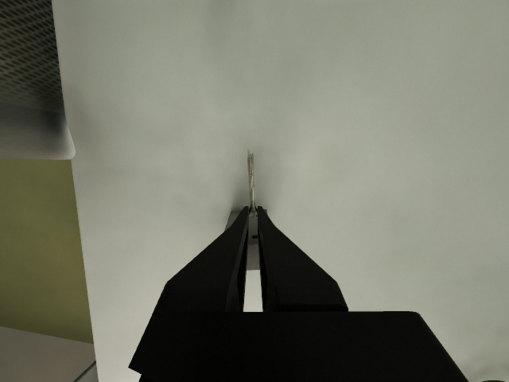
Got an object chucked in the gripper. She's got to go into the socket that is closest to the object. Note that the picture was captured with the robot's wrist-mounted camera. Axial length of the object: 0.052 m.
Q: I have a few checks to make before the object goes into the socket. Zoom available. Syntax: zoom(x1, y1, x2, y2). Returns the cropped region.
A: zoom(200, 160, 300, 260)
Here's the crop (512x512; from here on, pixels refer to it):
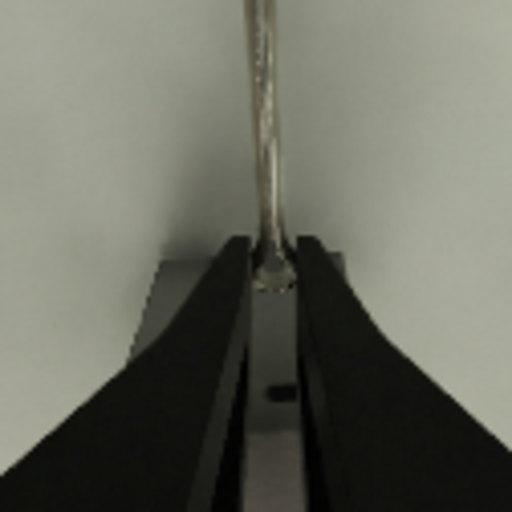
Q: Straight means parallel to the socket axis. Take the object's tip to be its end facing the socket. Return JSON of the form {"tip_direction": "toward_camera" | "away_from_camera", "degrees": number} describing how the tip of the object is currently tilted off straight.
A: {"tip_direction": "away_from_camera", "degrees": 14.3}
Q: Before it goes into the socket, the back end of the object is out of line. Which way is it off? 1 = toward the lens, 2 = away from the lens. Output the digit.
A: 1
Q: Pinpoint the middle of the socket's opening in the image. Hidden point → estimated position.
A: (292, 392)
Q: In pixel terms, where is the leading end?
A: (274, 289)
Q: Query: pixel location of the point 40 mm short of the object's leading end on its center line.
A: (262, 44)
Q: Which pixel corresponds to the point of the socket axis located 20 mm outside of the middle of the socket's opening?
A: (285, 279)
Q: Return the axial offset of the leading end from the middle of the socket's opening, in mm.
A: 19.4 mm
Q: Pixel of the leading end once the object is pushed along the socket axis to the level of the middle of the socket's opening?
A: (281, 399)
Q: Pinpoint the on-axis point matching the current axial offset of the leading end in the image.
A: (286, 283)
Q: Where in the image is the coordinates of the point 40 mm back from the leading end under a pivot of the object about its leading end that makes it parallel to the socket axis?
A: (258, 23)
